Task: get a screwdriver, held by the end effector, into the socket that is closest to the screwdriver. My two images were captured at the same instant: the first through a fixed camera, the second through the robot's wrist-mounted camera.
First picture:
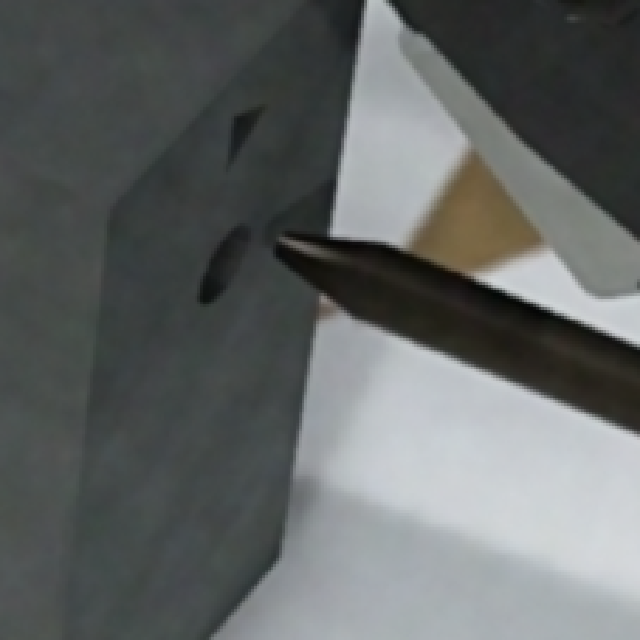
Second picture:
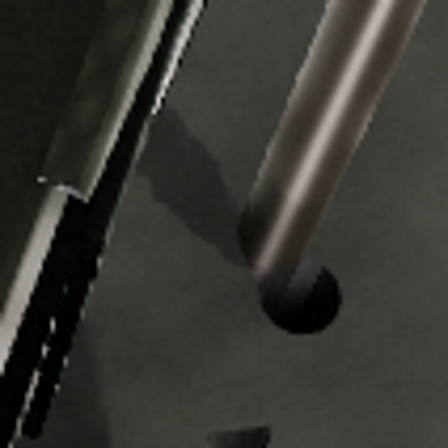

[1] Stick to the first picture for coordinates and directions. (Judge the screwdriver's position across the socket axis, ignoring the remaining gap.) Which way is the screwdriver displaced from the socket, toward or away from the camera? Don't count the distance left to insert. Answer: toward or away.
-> away
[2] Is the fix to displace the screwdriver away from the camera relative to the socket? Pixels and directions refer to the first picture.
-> No
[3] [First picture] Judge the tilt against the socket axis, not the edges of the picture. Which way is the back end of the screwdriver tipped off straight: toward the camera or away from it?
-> The back end is tipped toward the camera.
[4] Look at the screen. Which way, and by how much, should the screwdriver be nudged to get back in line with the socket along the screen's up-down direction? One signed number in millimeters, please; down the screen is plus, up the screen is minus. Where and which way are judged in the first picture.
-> +3.0 mm
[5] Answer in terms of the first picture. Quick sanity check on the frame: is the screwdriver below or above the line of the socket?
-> Above
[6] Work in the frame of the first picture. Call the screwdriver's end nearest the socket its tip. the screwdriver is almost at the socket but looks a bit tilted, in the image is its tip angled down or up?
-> its tip is angled down.
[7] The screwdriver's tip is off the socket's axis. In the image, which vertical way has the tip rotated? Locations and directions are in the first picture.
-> Down
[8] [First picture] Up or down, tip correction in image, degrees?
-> Up 6°
